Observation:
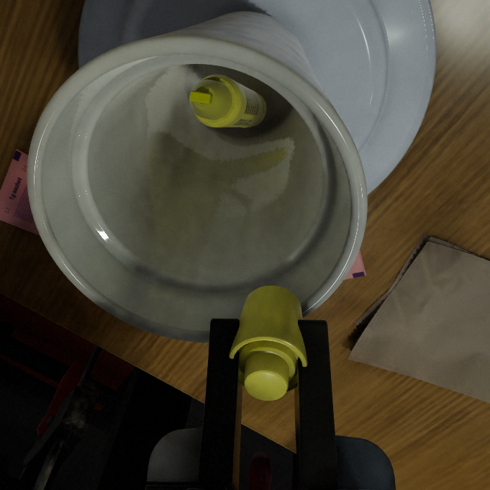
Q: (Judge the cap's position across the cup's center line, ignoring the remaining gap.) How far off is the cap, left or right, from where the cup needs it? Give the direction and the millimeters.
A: 26.8 mm right

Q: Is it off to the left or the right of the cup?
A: right

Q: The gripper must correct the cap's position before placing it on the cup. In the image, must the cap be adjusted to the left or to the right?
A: To the left

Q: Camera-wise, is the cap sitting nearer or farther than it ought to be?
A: farther
